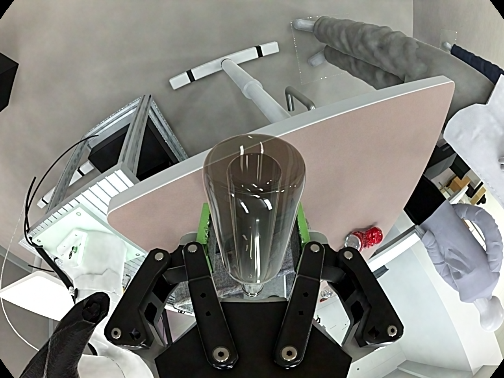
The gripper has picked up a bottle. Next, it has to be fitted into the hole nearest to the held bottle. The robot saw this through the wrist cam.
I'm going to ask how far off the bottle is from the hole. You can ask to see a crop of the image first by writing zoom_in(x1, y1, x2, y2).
zoom_in(180, 230, 290, 340)
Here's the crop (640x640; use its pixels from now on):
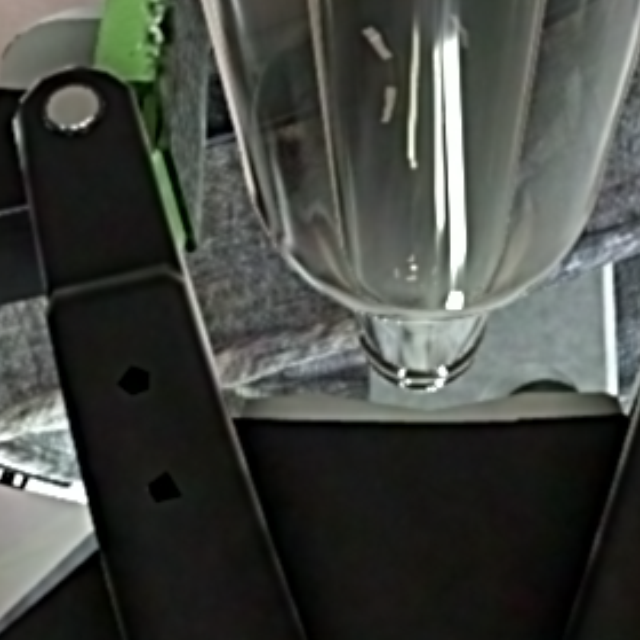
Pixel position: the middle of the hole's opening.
(529, 414)
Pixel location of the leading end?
(420, 337)
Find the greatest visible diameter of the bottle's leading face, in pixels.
119
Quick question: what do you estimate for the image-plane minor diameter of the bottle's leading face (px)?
109
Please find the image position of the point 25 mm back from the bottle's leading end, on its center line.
(421, 300)
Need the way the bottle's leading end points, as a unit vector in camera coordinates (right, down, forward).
[0.00, 0.70, 0.72]
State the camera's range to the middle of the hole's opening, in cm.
39.3 cm
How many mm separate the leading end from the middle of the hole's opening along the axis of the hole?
Hard to tell when looking along the axis: roughly 101 to 142 mm. A side view would settle it.
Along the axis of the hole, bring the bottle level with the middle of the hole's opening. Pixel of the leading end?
(516, 415)
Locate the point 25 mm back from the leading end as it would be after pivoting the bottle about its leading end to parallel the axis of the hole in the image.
(391, 312)
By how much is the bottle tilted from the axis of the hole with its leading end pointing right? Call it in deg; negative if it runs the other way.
-13
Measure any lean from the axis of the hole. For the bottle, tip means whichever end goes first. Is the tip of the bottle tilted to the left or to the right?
The tip is tilted to the left.
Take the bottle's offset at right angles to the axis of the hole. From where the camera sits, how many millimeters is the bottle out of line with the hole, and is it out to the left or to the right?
4 mm, to the left
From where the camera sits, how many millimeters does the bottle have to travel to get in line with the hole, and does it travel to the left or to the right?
4 mm, to the right
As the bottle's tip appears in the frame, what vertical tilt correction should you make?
Tip tilted up
